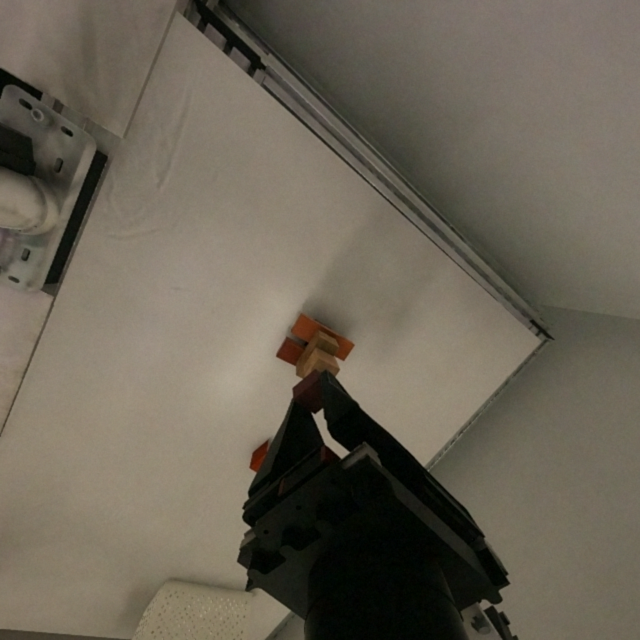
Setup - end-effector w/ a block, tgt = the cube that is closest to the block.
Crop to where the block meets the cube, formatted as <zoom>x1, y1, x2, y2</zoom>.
<zoom>260, 320, 370, 430</zoom>
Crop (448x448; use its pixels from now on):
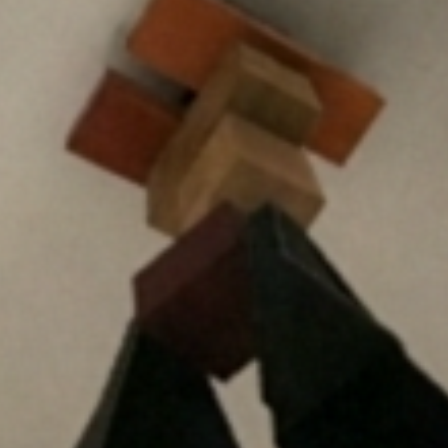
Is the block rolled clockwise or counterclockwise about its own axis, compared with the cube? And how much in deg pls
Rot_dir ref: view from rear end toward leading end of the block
clockwise, 16.3°
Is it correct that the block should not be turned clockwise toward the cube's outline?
Yes
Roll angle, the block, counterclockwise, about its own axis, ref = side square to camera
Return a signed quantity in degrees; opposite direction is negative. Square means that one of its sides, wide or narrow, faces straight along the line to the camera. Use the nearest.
+32.0
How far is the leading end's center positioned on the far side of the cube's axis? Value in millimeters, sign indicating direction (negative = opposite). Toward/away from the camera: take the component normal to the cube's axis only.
-7.8
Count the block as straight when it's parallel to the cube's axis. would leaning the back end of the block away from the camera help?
no
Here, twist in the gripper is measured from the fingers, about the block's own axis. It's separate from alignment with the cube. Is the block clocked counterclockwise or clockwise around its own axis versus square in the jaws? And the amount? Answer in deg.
clockwise, 2.4°
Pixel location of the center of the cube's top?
[255, 222]
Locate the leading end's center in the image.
[219, 269]
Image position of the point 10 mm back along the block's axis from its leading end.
[226, 301]
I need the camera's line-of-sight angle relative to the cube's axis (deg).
32.6°
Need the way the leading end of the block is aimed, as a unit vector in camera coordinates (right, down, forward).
[-0.18, -0.39, 0.90]
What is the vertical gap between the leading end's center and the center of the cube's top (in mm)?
27.7 mm
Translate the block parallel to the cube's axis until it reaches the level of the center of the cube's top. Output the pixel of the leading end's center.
[210, 206]
